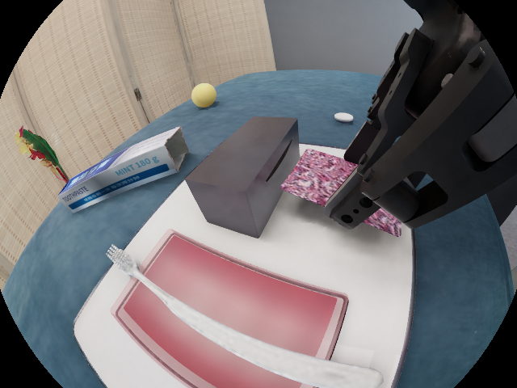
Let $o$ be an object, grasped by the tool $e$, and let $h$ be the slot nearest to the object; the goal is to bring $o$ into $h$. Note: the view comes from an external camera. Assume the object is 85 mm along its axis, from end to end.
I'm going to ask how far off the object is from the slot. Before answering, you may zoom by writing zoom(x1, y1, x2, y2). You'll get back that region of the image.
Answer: zoom(240, 80, 380, 220)
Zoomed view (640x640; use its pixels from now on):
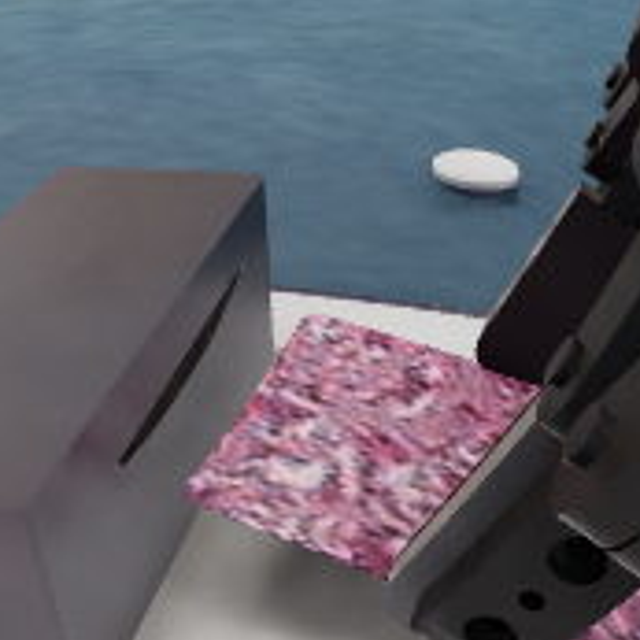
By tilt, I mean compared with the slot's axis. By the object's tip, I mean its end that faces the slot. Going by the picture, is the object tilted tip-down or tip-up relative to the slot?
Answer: tip-up
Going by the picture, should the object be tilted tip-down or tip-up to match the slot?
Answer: tip-down
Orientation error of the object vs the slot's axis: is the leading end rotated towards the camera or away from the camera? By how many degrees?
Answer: 0 degrees
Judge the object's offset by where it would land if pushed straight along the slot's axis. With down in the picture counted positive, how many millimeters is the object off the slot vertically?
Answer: 4.2 mm
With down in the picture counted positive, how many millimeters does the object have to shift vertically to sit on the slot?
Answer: -4.2 mm
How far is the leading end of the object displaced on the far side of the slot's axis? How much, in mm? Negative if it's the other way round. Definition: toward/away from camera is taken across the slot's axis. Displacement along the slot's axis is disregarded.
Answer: 2.8
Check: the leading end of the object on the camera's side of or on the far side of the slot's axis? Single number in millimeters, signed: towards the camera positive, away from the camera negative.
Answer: -2.8
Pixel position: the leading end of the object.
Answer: [250, 395]
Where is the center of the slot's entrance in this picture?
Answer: [190, 361]
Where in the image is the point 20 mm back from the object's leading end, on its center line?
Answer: [367, 435]
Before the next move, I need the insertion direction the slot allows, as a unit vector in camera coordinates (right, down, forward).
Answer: [-0.89, -0.18, 0.41]
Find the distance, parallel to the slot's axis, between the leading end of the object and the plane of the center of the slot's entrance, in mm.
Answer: 9.9 mm
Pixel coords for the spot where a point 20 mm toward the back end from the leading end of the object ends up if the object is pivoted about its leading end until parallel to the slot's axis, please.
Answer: [372, 414]
